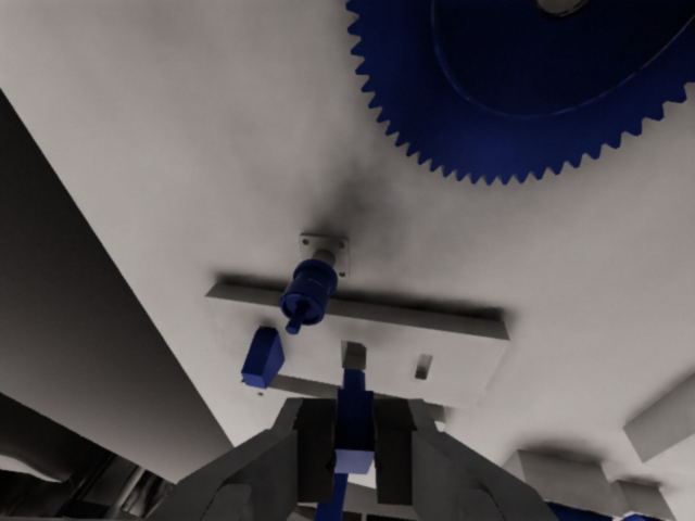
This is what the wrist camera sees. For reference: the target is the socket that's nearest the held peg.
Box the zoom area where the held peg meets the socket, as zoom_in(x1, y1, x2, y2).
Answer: zoom_in(280, 280, 490, 490)
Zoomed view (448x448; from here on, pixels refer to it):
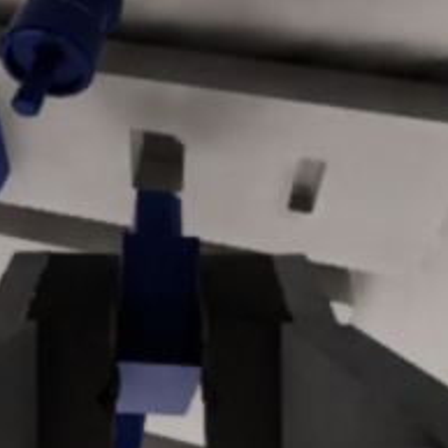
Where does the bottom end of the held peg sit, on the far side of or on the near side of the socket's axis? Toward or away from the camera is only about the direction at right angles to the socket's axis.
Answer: near side
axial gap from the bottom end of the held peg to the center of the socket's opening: 13.0 mm
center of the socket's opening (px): (156, 164)
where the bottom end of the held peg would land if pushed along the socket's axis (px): (167, 153)
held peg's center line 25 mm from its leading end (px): (153, 388)
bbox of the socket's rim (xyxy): [129, 130, 184, 194]
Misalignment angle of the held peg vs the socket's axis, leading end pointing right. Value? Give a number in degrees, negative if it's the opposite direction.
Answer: -10.3
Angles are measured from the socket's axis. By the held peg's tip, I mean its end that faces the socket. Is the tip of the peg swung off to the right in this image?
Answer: No.
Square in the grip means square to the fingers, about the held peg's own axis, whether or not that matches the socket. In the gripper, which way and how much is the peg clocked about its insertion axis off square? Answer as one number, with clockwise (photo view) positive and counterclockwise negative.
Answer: 6.7°
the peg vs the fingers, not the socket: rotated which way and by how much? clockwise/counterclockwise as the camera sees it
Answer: clockwise, 6.7°
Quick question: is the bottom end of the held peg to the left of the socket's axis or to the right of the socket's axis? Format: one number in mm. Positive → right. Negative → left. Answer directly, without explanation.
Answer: +1.6
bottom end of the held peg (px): (155, 216)
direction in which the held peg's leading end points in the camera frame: [0.02, -0.60, 0.80]
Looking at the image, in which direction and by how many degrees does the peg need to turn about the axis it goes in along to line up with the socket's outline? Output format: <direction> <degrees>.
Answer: counterclockwise 5.8
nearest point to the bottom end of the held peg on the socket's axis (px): (143, 227)
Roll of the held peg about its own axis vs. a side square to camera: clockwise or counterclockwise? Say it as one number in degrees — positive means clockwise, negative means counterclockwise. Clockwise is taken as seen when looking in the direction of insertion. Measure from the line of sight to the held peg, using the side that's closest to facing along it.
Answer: +5.4
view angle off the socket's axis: 56.4°
